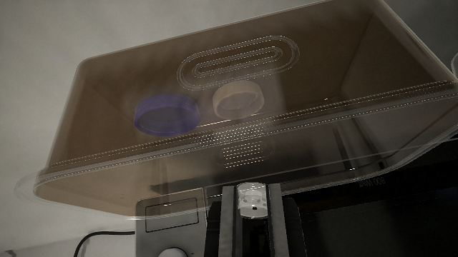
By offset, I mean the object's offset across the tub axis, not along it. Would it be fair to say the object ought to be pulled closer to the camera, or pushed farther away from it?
pulled

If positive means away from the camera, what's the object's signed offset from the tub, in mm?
+4.7 mm

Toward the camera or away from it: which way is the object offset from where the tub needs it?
Away

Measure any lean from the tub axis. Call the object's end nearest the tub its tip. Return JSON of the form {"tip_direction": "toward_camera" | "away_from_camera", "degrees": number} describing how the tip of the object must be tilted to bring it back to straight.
{"tip_direction": "toward_camera", "degrees": 13}

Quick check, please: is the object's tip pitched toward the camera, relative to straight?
No

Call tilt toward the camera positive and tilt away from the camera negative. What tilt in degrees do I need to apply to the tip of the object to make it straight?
+13°

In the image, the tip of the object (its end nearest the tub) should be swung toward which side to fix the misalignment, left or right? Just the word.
left
